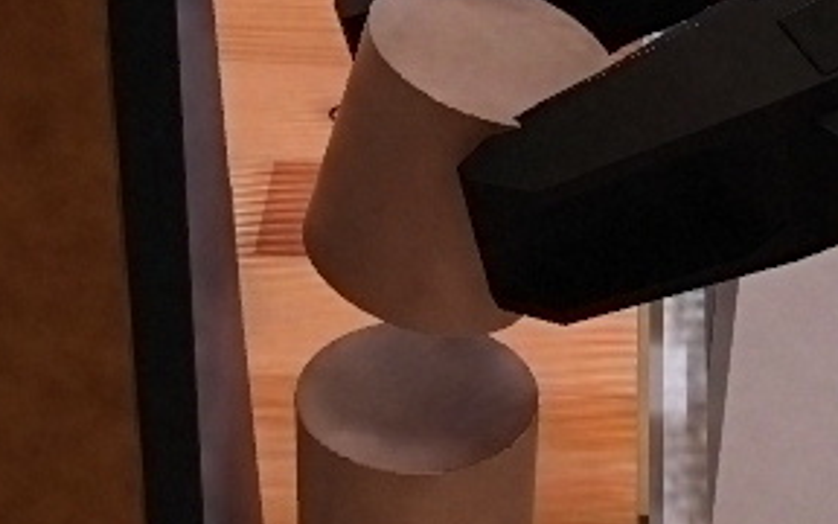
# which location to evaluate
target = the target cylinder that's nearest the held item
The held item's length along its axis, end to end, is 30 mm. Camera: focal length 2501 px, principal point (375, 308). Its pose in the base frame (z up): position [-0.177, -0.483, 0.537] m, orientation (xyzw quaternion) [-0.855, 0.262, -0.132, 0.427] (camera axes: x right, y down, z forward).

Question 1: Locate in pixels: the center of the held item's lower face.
(420, 256)
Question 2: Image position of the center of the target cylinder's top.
(417, 392)
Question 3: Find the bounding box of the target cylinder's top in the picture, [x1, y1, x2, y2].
[295, 318, 540, 473]
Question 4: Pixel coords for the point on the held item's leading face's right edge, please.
(536, 283)
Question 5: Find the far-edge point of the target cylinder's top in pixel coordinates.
(418, 318)
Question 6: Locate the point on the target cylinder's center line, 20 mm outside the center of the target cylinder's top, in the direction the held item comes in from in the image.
(419, 256)
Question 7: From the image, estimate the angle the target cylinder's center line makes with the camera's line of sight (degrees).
51
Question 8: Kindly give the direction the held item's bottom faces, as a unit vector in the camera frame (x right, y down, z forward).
[-0.26, 0.75, 0.61]
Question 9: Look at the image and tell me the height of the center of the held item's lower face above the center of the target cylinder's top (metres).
0.0160
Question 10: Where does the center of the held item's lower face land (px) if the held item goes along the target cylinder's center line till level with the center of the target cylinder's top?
(418, 363)
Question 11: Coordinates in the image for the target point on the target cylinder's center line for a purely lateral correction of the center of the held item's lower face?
(419, 285)
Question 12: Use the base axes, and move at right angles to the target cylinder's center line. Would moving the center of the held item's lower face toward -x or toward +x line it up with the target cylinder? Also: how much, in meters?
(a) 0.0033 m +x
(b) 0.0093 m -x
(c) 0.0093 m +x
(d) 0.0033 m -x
d
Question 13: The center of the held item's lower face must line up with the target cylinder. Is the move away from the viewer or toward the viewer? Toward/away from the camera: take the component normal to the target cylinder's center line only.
toward
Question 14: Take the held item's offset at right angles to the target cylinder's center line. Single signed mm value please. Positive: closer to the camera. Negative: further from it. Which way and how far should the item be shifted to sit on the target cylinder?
5.6
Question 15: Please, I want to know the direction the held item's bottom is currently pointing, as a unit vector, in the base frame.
[-0.20, 0.17, -0.97]
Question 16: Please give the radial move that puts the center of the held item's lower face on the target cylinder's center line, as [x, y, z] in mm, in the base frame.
[-3.3, -4.5, 0.0]
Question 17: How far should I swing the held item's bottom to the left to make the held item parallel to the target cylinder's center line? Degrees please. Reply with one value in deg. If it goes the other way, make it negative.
-15
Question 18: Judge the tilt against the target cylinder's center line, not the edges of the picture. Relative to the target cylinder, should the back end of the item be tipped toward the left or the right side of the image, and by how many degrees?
Toward the left side, 15 degrees
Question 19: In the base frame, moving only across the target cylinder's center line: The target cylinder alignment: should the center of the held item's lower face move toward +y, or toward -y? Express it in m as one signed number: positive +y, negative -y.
-0.0045
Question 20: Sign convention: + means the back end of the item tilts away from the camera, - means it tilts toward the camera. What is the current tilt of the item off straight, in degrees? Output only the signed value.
-2
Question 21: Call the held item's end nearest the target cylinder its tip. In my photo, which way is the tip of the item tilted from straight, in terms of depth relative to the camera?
Away from the camera
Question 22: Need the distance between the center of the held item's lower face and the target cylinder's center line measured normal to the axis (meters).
0.0056
